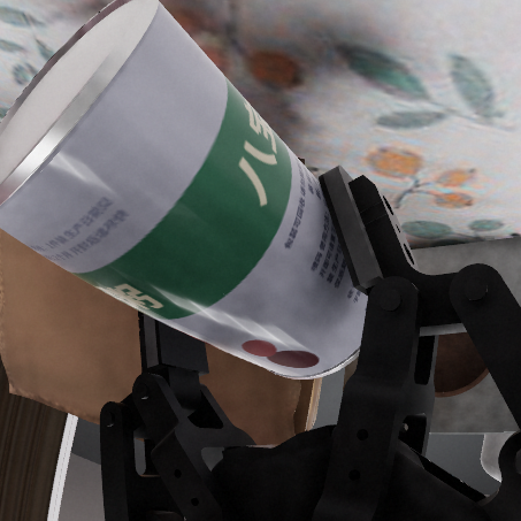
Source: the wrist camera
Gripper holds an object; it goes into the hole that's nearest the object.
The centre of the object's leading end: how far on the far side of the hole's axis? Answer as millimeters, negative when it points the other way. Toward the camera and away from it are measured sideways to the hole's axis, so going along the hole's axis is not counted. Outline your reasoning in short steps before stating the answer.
Leading end at (311, 297), hole at (442, 339)
Gap along the axis ≈ 133.6 mm
Pushed straight in, it lands at (410, 342)
Its miss has a component of 27.2 px farther from the camera
Scale that way ≈ 1.48 px/mm
Offset = 27.2 / 1.48 = 18.4 mm
Answer: 18.4

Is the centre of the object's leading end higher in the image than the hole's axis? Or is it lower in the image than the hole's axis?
lower

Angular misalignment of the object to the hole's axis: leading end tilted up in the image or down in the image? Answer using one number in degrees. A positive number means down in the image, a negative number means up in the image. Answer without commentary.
5

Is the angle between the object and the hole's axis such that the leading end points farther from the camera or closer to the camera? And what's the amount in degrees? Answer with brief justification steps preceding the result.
If it were straight, the object would be seen about 32° from end-on
It's seen about 37° from end-on
Its rear end leans 37 - 32 = 5° farther from the camera, so its leading end points closer to the camera
Answer: closer, 5 degrees
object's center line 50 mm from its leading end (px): (227, 237)
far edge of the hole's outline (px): (398, 317)
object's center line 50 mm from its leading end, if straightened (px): (229, 255)
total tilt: 8 degrees
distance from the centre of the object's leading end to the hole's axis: 21.4 mm
